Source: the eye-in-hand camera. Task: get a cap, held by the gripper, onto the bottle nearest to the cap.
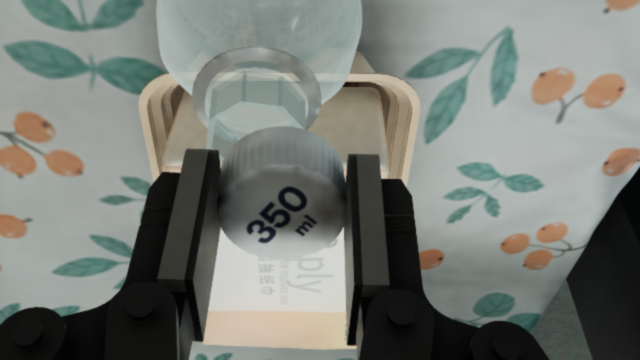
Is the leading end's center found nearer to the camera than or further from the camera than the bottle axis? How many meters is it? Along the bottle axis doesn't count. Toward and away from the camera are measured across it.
further, 0.0067 m
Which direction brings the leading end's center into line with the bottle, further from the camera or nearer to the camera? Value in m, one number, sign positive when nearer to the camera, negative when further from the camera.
+0.0067
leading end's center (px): (282, 176)
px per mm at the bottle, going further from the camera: 3.1
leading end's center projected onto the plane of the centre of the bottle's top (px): (282, 160)
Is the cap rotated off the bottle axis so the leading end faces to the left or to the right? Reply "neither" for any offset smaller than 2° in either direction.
neither
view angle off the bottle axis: 43.5°
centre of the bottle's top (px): (255, 139)
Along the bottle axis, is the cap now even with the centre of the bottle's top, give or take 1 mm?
no
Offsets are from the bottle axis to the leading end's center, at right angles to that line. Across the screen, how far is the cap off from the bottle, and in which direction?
6.6 mm to the right
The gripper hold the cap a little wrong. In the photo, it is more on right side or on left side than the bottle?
Right side
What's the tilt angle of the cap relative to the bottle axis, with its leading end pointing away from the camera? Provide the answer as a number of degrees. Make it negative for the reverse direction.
+7.4
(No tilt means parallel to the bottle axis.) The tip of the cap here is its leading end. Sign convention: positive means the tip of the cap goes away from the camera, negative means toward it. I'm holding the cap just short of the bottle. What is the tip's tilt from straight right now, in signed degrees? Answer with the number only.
7.4
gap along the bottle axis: 0.0054 m
